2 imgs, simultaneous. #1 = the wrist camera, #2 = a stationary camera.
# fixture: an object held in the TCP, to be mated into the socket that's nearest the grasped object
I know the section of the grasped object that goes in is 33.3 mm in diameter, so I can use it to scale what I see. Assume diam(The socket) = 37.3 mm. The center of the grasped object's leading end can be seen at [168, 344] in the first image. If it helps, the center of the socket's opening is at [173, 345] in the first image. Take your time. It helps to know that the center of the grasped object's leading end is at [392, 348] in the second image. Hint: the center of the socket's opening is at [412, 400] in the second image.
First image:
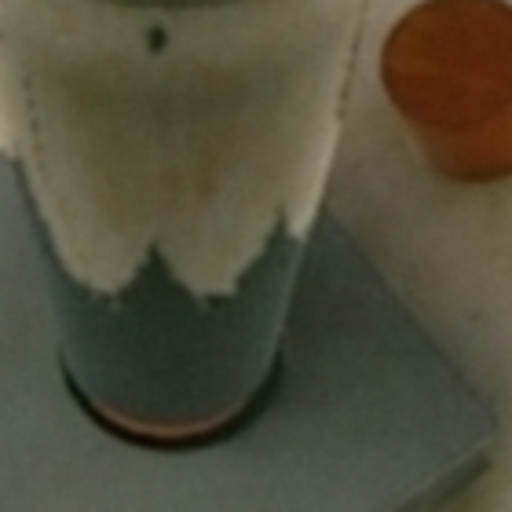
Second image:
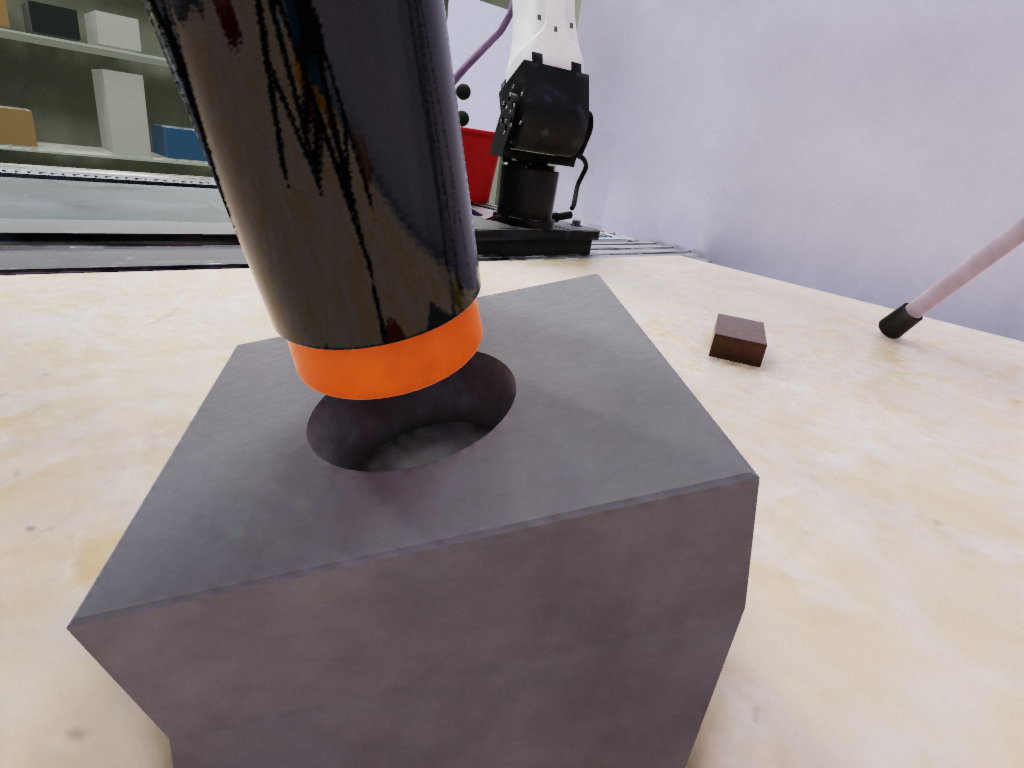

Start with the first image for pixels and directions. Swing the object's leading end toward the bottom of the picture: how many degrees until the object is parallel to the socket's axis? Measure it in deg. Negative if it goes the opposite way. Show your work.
Leading end at [168, 344]
50 mm back along its center line: [168, 261]
If it were straight, that would be at [163, 281]
The difference has a component of 20.6 px toward the top of the picture
At about 6.85 px/mm, that's 20.6 / 6.85 = 3.0 mm
Its back end leans asin(3.0 / 50) = 3° that way, so its leading end points toward the bottom of the picture
=> -3
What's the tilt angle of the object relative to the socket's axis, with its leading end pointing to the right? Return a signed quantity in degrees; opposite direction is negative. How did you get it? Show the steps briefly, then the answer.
Leading end at [168, 344]
50 mm back along its center line: [168, 261]
If it were straight, that would be at [163, 281]
The difference has a component of 4.4 px to the right
At about 7.46 px/mm, that's 4.4 / 7.46 = 0.6 mm
Its back end leans asin(0.6 / 50) = 1° that way, so its leading end points to the left
=> -1
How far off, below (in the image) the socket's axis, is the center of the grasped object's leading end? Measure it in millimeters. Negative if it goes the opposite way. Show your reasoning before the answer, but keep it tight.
Leading end at [168, 344], socket at [173, 345]
Gap along the axis ≈ 10.0 mm
Pushed straight in, it lands at [169, 354]
Its miss has a component of 9.4 px toward the bottom of the picture
Scale that way ≈ 5.7 px/mm
Offset = 9.4 / 5.7 = 1.6 mm
=> 1.6
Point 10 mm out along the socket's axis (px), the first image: [172, 334]
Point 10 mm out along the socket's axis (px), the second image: [397, 351]
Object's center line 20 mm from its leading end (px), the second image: [363, 234]
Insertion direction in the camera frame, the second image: [0.15, 0.84, 0.53]
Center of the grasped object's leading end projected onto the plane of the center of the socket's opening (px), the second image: [407, 397]
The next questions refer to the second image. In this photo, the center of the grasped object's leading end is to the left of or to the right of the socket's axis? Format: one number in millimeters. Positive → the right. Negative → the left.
-0.7
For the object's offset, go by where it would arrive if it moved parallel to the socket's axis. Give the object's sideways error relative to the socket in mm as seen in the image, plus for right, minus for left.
-0.7 mm
